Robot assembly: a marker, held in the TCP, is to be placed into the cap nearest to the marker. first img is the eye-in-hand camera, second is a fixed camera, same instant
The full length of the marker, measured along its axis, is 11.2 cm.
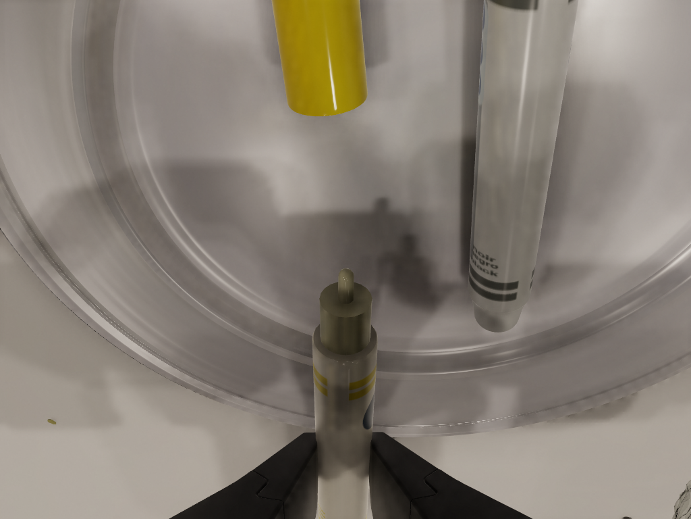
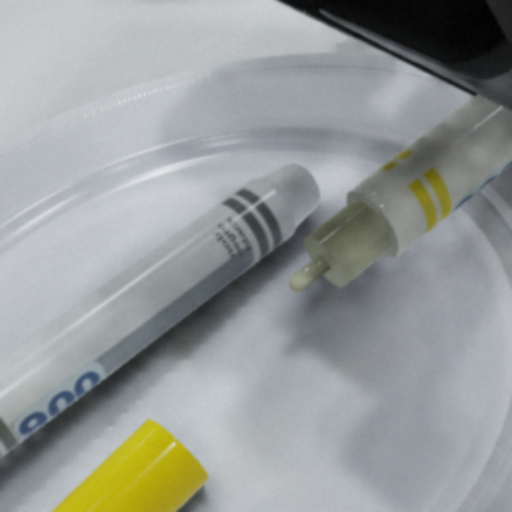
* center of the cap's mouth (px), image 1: [327, 98]
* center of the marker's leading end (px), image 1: [346, 269]
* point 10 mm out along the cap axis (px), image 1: [333, 147]
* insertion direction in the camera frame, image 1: [-0.10, -0.78, -0.62]
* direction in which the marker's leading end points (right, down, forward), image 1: [0.01, -0.77, -0.64]
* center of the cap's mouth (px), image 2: [178, 449]
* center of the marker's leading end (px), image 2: [290, 288]
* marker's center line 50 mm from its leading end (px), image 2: [491, 132]
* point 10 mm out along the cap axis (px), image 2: [220, 408]
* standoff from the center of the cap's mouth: 32.0 mm
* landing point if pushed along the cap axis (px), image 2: [154, 417]
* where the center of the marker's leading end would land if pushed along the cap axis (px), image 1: [328, 122]
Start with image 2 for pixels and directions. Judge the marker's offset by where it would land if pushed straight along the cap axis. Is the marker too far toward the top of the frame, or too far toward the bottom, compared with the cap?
Too far toward the top
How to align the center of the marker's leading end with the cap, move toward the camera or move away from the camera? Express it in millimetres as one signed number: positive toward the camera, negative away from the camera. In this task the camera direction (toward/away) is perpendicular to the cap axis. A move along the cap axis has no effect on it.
-6.9
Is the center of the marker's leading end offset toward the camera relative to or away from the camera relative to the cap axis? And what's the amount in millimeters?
toward, 6.9 mm
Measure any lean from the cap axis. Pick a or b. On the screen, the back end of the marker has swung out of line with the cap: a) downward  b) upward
a
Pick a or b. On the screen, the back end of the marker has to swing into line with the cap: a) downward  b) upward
b
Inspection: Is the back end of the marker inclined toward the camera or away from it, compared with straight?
The back end is inclined 3.1° toward the camera.
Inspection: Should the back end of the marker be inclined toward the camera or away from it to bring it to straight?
The back end should be inclined 3.1° away from the camera.
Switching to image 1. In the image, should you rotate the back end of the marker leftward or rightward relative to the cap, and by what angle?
Rightward, 5.9°
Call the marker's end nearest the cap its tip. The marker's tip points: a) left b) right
b
